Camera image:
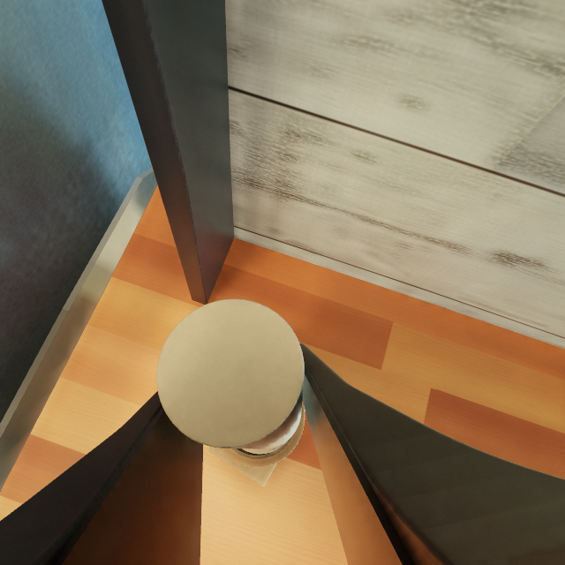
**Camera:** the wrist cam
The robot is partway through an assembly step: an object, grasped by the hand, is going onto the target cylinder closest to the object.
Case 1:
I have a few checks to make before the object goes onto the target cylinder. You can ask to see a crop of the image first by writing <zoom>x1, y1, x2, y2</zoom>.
<zoom>170, 310, 360, 500</zoom>
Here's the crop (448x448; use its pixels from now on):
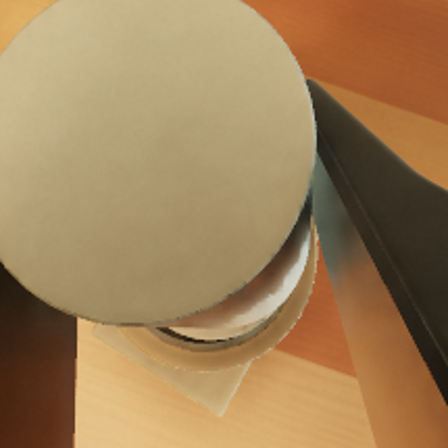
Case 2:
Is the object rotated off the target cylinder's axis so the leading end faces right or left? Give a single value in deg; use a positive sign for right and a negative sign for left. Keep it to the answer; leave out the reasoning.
7
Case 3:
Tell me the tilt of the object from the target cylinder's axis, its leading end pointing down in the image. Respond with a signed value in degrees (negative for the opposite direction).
3
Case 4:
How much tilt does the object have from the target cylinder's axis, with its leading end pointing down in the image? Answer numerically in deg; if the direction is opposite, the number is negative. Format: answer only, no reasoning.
3
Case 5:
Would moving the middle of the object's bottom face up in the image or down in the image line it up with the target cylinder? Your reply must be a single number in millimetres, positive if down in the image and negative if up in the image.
2
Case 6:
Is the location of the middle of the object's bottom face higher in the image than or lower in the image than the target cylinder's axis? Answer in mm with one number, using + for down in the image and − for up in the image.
-2
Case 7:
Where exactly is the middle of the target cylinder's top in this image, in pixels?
(213, 248)
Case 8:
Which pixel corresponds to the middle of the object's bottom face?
(222, 235)
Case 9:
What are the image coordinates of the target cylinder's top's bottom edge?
(211, 341)
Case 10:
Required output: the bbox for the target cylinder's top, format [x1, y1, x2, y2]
[126, 161, 298, 339]
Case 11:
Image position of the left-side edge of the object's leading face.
(136, 236)
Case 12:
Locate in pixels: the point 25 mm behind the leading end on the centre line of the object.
(209, 220)
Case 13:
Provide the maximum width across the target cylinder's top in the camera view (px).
180
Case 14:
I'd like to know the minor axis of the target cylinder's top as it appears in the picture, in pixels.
169
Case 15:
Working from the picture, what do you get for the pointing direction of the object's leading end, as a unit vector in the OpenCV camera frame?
[0.04, 0.37, 0.93]
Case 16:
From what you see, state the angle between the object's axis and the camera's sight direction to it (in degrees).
7
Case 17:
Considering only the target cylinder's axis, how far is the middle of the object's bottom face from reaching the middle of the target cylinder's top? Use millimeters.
Hard to tell from nearly end-on: roughly 0 to 7 mm. A look from the side would settle it.
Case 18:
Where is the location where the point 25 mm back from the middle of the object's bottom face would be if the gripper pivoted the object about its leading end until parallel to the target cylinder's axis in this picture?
(230, 230)
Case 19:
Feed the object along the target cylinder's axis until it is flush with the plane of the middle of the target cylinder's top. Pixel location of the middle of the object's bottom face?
(222, 236)
